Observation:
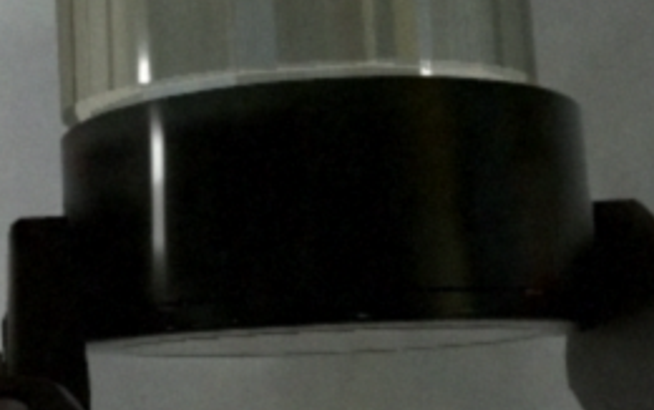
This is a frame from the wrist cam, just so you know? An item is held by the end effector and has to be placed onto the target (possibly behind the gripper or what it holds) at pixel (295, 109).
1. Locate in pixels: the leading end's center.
(315, 131)
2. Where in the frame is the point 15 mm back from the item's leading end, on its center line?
(325, 273)
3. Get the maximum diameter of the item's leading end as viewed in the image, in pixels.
523
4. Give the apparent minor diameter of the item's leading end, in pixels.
95
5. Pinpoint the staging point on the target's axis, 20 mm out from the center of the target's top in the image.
(308, 295)
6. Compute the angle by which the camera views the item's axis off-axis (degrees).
80
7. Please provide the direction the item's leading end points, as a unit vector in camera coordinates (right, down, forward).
[-0.03, -0.98, 0.21]
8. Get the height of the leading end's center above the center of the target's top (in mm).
3.0
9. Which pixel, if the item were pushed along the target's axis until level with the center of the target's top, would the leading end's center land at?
(313, 104)
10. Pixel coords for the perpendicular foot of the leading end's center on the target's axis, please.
(297, 136)
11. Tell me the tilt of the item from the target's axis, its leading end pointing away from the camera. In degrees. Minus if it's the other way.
2
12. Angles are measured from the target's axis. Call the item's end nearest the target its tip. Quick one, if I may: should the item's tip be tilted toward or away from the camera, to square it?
Toward
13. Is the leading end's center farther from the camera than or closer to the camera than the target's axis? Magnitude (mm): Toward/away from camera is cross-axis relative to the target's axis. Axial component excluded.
2.2 mm closer
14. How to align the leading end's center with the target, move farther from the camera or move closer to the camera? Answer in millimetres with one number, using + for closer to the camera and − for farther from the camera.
-2.2
